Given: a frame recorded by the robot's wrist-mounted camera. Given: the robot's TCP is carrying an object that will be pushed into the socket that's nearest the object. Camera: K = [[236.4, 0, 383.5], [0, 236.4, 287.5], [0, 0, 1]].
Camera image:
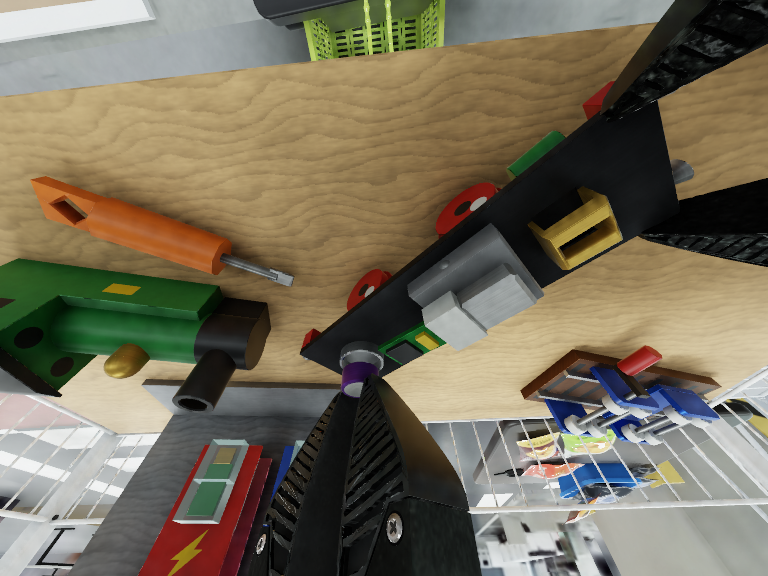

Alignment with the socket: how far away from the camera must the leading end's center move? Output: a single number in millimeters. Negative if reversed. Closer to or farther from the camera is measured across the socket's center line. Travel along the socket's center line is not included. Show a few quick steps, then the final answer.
Leading end at [360, 370], socket at [361, 363]
Gap along the axis ≈ 3.8 mm
Pushed straight in, it lands at [361, 364]
Its miss has a component of 0.2 px away from the camera
Scale that way ≈ 1.12 px/mm
Offset = 0.2 / 1.12 = 0.2 mm
Final answer: -0.2

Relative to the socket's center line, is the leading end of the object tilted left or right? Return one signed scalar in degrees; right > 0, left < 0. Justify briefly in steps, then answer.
Leading end at [360, 370]
10 mm back along its center line: [359, 390]
If it were straight, that would be at [359, 389]
The difference has a component of 0.6 px right
At about 2.12 px/mm, that's 0.6 / 2.12 = 0.3 mm
Its rear end leans asin(0.3 / 10) = 2° that way, so its leading end points left
Final answer: -2
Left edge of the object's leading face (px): [342, 370]
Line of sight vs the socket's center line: 57 deg
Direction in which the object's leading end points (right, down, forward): [-0.03, -0.65, 0.76]
